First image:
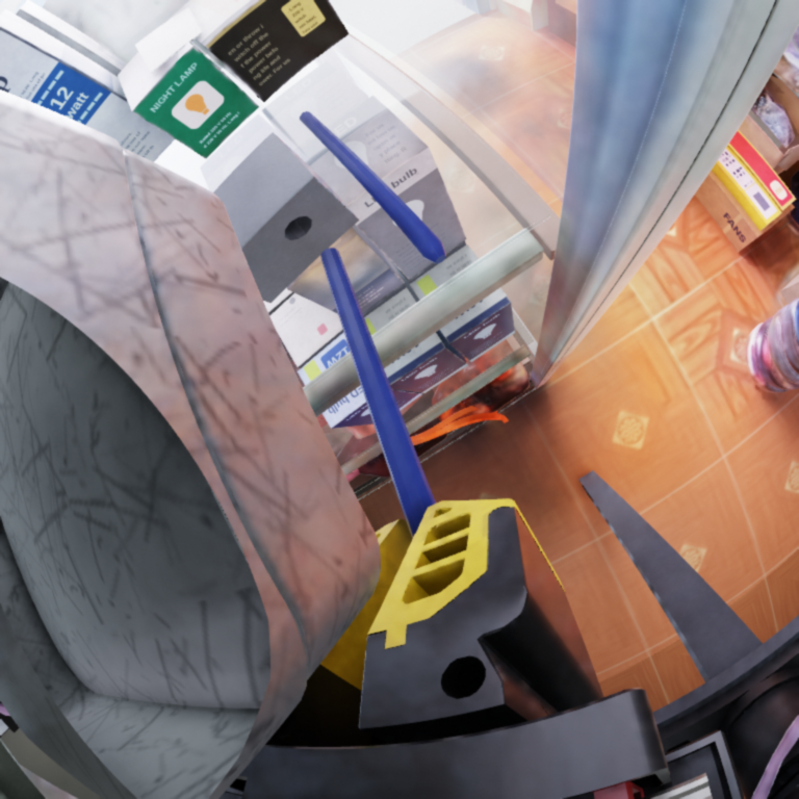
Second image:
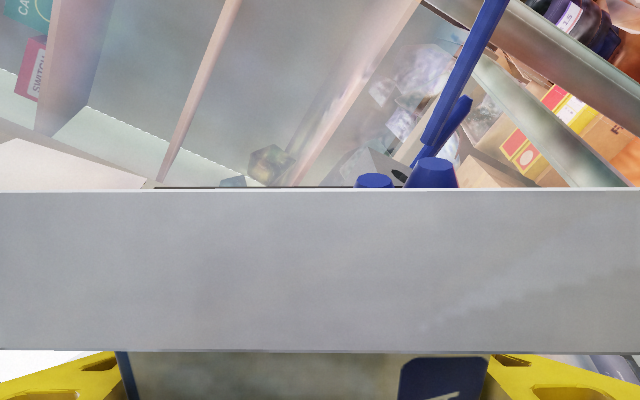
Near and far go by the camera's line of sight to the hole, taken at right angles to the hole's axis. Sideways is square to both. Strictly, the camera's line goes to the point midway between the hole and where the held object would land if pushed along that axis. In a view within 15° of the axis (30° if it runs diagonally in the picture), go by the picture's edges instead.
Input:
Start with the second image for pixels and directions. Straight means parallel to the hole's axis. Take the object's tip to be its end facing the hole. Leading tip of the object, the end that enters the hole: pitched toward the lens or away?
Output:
Away

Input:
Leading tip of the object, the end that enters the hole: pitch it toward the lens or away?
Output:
Toward the lens

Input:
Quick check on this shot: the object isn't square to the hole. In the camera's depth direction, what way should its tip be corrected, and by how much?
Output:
Toward the camera, 16°

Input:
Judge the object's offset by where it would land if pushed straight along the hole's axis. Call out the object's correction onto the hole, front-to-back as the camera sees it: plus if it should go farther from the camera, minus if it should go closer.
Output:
-3.9 mm

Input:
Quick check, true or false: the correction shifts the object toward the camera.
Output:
True

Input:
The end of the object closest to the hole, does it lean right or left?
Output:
It leans right.

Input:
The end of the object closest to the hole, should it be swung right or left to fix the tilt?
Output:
It should be swung left.
